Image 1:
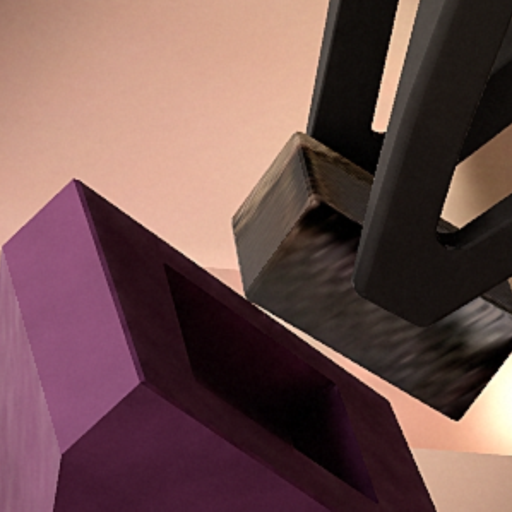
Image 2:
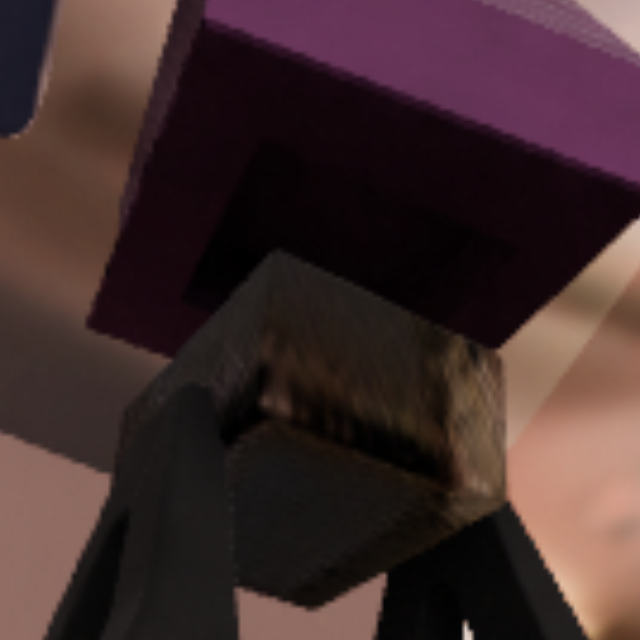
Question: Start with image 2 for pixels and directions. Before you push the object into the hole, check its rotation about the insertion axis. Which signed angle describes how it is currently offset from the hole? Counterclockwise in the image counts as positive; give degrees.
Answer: -11°
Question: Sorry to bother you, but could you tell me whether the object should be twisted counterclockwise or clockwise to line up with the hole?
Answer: Counterclockwise
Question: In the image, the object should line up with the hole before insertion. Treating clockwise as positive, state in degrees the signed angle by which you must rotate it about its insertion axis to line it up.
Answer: -11°
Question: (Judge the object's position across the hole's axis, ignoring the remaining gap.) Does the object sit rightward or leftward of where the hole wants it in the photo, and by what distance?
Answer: Leftward, 0.7 mm
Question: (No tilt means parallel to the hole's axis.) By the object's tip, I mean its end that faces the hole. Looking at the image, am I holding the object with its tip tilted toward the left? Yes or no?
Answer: Yes
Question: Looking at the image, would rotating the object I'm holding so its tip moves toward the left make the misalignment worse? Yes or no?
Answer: Yes
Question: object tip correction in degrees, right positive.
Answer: 7
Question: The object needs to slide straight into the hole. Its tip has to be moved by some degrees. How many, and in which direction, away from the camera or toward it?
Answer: 7 degrees, toward the camera.
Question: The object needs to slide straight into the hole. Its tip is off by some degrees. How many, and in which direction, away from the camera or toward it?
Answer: 7 degrees, away from the camera.
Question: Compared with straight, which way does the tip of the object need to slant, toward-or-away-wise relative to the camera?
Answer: Toward the camera
